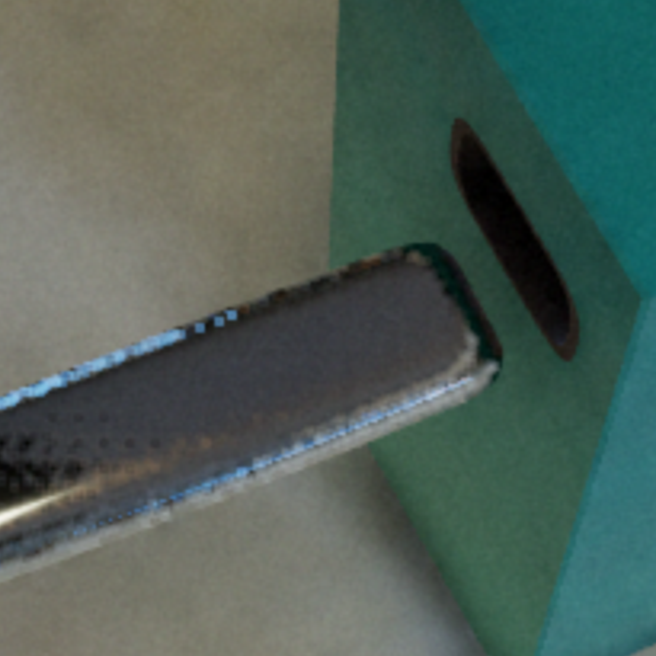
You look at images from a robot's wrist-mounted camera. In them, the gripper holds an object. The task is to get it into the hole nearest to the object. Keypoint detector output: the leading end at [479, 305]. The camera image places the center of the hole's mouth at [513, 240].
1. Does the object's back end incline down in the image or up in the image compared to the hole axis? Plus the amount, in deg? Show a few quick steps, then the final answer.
Leading end at [479, 305]
30 mm back along its center line: [137, 436]
If it were straight, that would be at [143, 440]
The difference has a component of 5.3 px up in the image
At about 12.79 px/mm, that's 5.3 / 12.79 = 0.4 mm
Its back end leans asin(0.4 / 30) = 1° that way, so its leading end points down in the image
Final answer: Up, 1°
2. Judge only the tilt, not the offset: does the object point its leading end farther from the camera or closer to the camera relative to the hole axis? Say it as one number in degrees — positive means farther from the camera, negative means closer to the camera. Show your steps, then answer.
If it were straight, the object would be seen about 73° from end-on
It's seen about 78° from end-on
Its back end leans 78 - 73 = 5° farther from the camera, so its leading end points closer to the camera
Final answer: -5
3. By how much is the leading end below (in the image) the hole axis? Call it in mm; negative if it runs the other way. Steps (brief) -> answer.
Leading end at [479, 305], hole at [513, 240]
Gap along the axis ≈ 4.9 mm
Pushed straight in, it lands at [530, 285]
Its miss has a component of 48.1 px down in the image
Scale that way ≈ 12.02 px/mm
Offset = 48.1 / 12.02 = 4.0 mm
Final answer: 4.0
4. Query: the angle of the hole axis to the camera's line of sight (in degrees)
71°
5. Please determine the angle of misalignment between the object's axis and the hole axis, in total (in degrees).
5°
